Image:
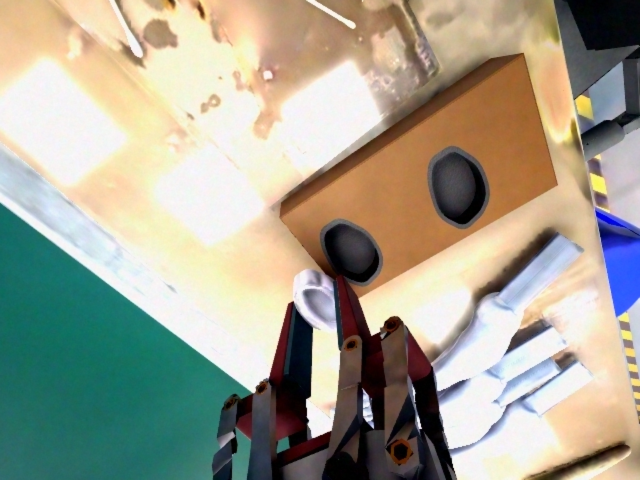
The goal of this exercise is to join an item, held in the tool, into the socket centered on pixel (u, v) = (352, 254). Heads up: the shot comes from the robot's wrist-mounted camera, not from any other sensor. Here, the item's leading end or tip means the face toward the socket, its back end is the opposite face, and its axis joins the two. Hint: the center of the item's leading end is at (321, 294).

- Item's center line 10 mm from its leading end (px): (322, 304)
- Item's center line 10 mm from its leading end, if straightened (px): (322, 303)
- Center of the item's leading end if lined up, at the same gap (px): (354, 258)
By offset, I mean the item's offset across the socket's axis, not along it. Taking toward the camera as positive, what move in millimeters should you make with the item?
22 mm
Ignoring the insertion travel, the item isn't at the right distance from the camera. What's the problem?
It's too far from the camera.
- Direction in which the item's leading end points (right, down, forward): [-0.09, -0.50, 0.86]
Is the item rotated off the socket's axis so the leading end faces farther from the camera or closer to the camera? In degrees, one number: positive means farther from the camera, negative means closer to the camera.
-3
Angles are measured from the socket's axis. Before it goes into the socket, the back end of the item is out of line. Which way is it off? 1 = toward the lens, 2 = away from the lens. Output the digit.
2
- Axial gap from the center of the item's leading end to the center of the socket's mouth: 6 mm
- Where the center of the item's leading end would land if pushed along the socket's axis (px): (320, 288)
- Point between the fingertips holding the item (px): (322, 302)
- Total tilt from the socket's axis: 3°
